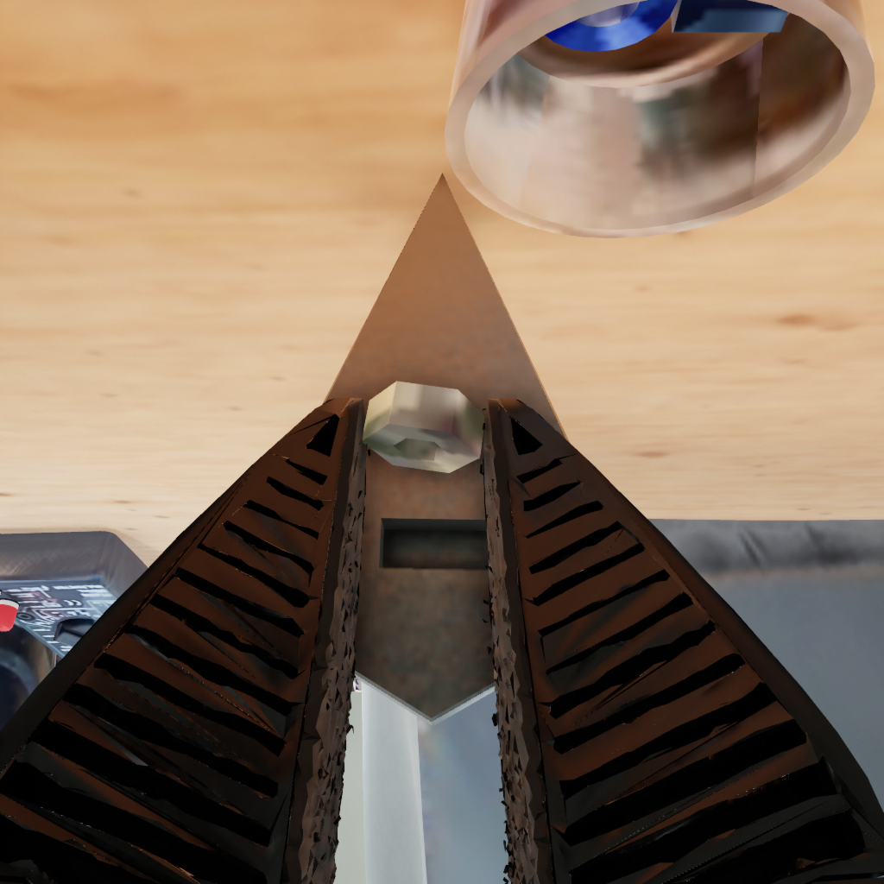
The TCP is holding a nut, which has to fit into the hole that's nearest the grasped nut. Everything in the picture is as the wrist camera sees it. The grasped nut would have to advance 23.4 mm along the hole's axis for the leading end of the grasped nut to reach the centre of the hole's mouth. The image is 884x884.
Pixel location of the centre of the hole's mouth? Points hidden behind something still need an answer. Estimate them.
[434, 543]
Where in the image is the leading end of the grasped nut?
[424, 449]
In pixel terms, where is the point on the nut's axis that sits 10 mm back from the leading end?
[423, 411]
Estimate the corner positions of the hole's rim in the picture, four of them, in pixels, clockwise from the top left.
[381, 518], [489, 519], [489, 569], [379, 567]
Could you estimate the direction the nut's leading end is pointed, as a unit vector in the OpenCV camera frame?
[-0.01, 0.40, 0.92]
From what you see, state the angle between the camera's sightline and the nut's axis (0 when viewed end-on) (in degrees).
23
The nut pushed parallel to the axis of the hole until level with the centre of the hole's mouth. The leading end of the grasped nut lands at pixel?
[427, 500]
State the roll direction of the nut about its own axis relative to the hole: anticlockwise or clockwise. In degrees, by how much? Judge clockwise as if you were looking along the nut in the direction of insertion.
7° clockwise
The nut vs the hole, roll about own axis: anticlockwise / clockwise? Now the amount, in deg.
7° clockwise
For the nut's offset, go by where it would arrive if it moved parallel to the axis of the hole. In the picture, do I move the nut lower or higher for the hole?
Move it lower in the picture.
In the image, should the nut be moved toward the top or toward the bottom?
Bottom
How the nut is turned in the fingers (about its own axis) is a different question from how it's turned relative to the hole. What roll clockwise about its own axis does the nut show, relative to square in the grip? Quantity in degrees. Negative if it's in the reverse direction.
8
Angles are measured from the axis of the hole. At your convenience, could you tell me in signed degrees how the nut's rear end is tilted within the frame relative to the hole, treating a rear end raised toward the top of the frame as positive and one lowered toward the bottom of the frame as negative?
+6°
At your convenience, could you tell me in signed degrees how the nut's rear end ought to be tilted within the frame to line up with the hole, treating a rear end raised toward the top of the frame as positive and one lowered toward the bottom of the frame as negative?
-6°
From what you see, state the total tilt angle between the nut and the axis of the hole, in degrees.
6
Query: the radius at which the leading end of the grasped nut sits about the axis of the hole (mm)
6.1
